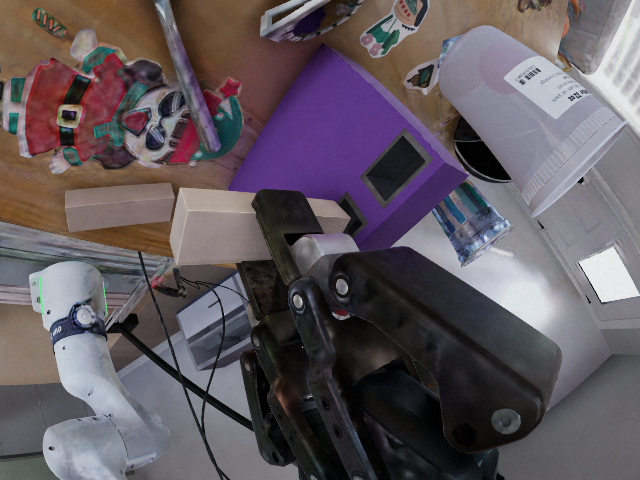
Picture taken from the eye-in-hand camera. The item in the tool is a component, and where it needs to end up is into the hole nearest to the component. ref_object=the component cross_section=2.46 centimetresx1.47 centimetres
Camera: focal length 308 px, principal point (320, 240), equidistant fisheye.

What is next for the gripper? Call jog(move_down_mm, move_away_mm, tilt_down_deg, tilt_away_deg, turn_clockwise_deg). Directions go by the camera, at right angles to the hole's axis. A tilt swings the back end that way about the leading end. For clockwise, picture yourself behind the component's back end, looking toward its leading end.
jog(-0.8, 1.8, 2, -6, 14)
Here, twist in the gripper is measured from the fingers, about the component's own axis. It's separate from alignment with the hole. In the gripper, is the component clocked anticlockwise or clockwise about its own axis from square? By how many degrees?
anticlockwise, 15°
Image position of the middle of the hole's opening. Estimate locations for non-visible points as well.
(337, 227)
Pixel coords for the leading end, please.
(331, 229)
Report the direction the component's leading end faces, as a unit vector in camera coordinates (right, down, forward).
[0.76, -0.01, 0.66]
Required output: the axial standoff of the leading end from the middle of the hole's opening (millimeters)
7 mm
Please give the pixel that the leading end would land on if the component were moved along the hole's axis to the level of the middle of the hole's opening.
(340, 229)
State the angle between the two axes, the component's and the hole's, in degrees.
6°
